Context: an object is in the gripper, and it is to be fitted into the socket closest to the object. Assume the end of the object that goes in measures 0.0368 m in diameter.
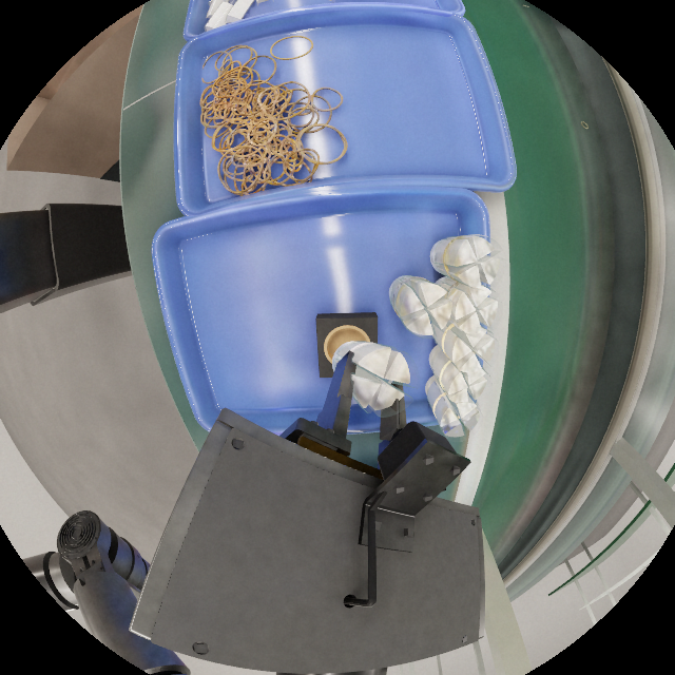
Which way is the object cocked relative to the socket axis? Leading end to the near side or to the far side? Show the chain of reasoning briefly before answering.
Leading end at (352, 362)
50 mm back along its center line: (373, 374)
If it were straight, that would be at (355, 392)
The difference has a component of 14.4 px to the near side
At about 1.26 px/mm, that's 14.4 / 1.26 = 11.4 mm
Its rear end leans asin(11.4 / 50) = 13° that way, so its leading end points to the far side
Final answer: far side
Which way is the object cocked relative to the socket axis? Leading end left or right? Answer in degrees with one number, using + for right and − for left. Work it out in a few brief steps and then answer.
Leading end at (352, 362)
50 mm back along its center line: (373, 374)
If it were straight, that would be at (355, 392)
The difference has a component of 18.9 px right
At about 1.45 px/mm, that's 18.9 / 1.45 = 13.0 mm
Its rear end leans asin(13.0 / 50) = 15° that way, so its leading end points left
Final answer: -15
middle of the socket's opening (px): (347, 347)
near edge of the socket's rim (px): (345, 328)
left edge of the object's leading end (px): (331, 364)
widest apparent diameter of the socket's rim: 41 px
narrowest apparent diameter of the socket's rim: 38 px
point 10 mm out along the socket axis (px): (347, 351)
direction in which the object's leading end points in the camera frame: [-0.23, -0.08, 0.97]
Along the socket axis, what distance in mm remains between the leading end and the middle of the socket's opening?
Hard to tell from this far: roughly 15 to 42 mm. A closer look would settle it.
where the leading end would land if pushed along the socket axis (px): (351, 347)
